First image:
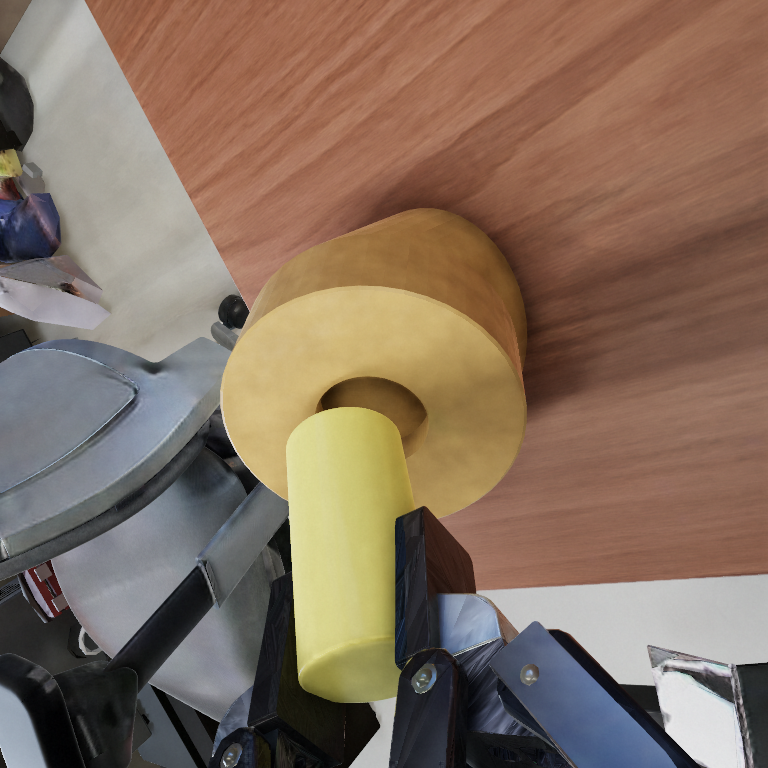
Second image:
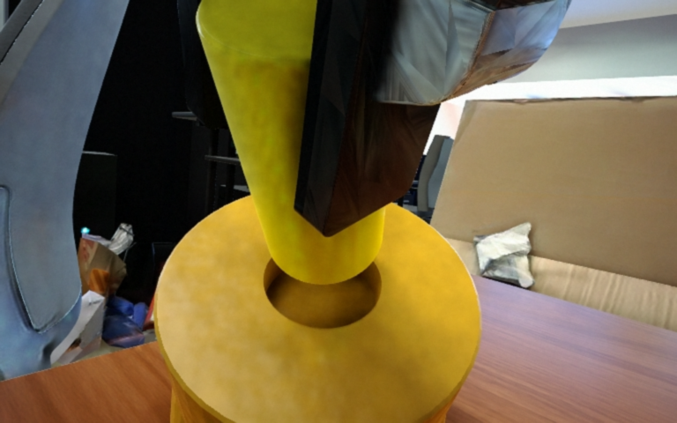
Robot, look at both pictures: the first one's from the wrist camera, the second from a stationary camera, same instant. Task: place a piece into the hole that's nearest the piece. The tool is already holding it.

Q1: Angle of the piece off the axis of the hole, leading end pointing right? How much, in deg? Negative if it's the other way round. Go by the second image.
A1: 6

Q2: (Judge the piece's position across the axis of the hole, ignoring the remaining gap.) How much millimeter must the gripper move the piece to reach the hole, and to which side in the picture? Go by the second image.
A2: 0.8 mm to the right

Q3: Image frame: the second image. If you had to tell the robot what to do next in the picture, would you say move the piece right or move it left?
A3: I'd say move it right.

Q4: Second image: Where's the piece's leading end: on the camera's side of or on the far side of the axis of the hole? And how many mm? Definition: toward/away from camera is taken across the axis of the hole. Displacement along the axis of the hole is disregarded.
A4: Far side, 6.3 mm

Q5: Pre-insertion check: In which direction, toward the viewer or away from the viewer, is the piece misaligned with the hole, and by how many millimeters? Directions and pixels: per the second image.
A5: Away from the viewer, 6.3 mm

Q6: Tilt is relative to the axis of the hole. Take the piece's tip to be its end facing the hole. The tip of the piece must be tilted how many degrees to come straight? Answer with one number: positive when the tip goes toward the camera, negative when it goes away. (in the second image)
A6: +14°

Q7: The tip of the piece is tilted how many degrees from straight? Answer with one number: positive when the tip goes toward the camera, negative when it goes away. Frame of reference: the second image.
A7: -14°
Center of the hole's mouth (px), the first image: x=371, y=423
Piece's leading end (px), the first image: x=343, y=445
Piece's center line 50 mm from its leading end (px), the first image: x=367, y=626
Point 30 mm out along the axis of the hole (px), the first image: x=360, y=503
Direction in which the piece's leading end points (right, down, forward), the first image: [-0.14, -0.70, 0.70]
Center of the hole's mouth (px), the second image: x=323, y=277
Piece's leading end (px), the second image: x=324, y=233
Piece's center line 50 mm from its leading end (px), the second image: x=310, y=61
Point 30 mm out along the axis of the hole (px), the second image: x=333, y=186
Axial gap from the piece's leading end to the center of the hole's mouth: 10.1 mm
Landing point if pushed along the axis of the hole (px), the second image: x=322, y=260
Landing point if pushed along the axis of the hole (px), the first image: x=348, y=420
